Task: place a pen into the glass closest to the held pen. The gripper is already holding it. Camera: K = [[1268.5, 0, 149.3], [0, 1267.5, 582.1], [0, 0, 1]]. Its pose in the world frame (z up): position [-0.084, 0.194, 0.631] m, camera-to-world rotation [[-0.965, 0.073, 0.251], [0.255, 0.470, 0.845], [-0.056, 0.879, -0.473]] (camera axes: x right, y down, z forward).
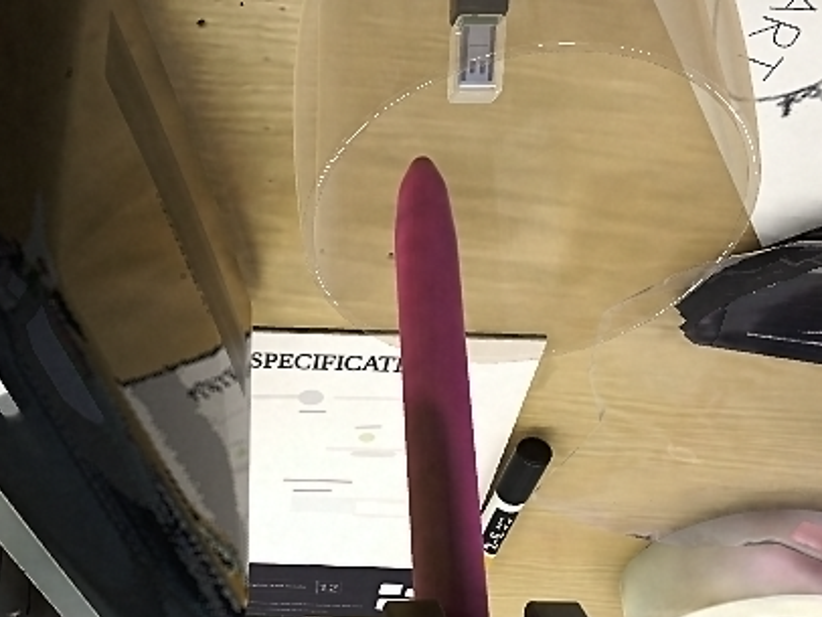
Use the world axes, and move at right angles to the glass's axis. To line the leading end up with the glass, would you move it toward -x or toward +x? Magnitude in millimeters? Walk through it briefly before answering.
Move to the right ≈ 15.8 mm, along [-1.00, -0.02, 0.00]
Move further from the camera ≈ 20.3 mm, along [-0.02, 1.00, 0.00]
x: 15.8 × -1.0 + 20.3 × -0.02 = -16.2 mm
=> 16.2 mm -x

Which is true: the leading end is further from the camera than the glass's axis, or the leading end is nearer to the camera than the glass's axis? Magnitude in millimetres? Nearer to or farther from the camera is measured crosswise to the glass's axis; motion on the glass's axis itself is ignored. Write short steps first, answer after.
Leading end at [421, 159], glass at [522, 227]
Gap along the axis ≈ 0.2 mm
Pushed straight in, it lands at [421, 158]
Its miss has a component of 85.1 px nearer to the camera
Scale that way ≈ 4.19 px/mm
Offset = 85.1 / 4.19 = 20.3 mm
=> 20.3 mm nearer

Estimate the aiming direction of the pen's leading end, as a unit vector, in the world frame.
[0.00, -0.03, -1.00]

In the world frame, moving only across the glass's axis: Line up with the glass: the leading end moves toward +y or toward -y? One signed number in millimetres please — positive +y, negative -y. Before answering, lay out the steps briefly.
Move to the right ≈ 15.8 mm, along [-1.00, -0.02, 0.00]
Move further from the camera ≈ 20.3 mm, along [-0.02, 1.00, 0.00]
y: 15.8 × -0.02 + 20.3 × 1.0 = 20.0 mm
=> 20.0

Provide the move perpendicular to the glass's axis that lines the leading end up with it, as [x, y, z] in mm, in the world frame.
[-16.3, 19.9, 0.0]

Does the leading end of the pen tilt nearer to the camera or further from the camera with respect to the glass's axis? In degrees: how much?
2° nearer

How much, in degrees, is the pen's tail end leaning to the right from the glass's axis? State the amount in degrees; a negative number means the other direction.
0
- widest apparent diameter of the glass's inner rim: 443 px
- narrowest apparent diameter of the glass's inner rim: 292 px
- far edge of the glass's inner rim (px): [528, 356]
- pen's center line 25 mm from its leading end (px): [429, 275]
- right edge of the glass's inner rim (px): [748, 193]
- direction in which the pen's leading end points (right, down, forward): [0.04, -0.89, 0.45]
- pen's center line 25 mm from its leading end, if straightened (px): [428, 272]
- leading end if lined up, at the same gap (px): [522, 228]
